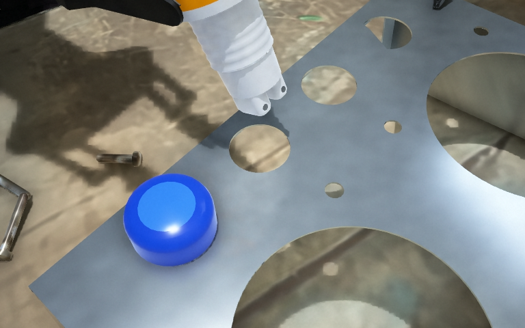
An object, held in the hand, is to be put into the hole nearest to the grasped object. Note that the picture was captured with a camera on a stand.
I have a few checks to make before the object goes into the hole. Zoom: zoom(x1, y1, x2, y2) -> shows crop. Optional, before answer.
zoom(130, 0, 420, 290)
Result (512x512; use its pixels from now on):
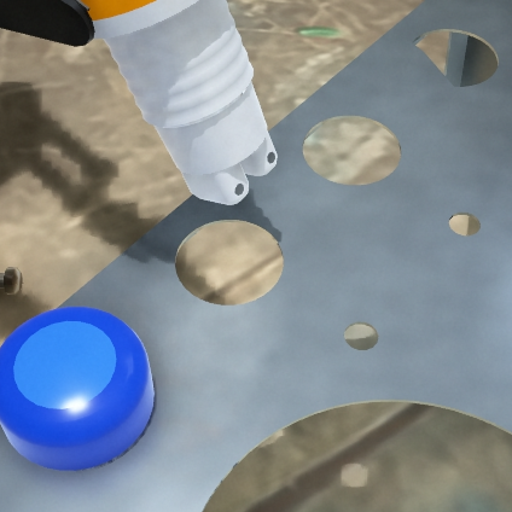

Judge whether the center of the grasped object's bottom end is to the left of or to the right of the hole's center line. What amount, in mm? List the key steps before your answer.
Leading end at [238, 183], hole at [229, 260]
Gap along the axis ≈ 18.3 mm
Pushed straight in, it lands at [239, 245]
Its miss has a component of 10.7 px to the right
Scale that way ≈ 5.0 px/mm
Offset = 10.7 / 5.0 = 2.1 mm
Answer: 2.1 mm right

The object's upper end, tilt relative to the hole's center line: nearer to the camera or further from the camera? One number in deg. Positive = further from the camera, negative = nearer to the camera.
14

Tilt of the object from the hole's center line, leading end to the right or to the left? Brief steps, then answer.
Leading end at [238, 183]
30 mm back along its center line: [172, 36]
If it were straight, that would be at [235, 49]
The difference has a component of 63.4 px to the left
At about 6.31 px/mm, that's 63.4 / 6.31 = 10.0 mm
Its upper end leans asin(10.0 / 30) = 19° that way, so its leading end points to the right
Answer: right

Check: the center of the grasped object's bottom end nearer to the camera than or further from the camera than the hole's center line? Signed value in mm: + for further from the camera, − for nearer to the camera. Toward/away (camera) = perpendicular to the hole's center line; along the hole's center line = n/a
3.8
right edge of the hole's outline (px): [283, 259]
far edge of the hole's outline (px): [228, 219]
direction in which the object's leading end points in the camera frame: [0.36, 0.71, 0.60]
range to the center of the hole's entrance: 16.7 cm
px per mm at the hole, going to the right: 5.0
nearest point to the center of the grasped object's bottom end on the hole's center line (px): [226, 198]
